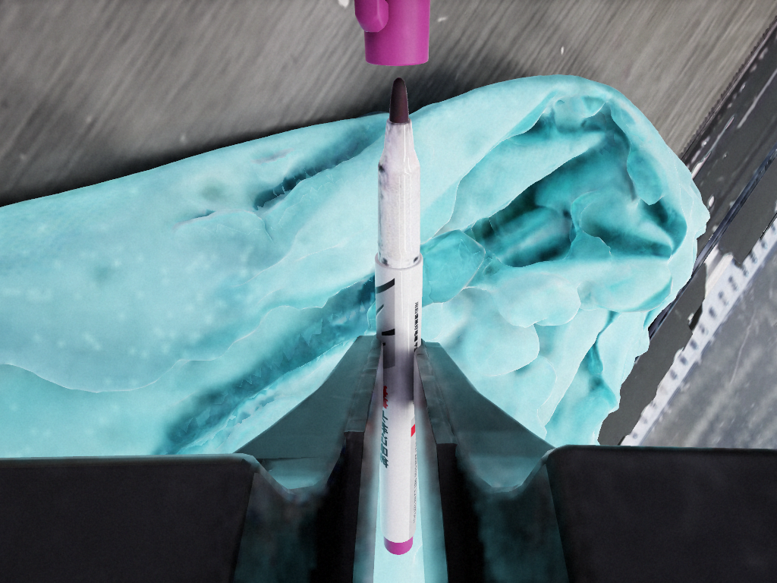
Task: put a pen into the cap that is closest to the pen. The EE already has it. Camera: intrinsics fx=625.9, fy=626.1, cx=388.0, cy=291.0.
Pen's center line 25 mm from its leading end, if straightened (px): [399, 214]

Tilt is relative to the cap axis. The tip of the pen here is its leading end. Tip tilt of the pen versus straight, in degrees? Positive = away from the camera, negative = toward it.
-7.5°

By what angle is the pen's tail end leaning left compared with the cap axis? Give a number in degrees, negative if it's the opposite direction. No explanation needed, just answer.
0.2
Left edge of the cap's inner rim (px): [370, 61]

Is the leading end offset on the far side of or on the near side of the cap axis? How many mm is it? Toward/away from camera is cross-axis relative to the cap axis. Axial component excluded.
0 mm
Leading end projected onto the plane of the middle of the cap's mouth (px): [399, 61]
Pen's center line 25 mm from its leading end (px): [398, 207]
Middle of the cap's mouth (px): [396, 61]
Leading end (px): [399, 78]
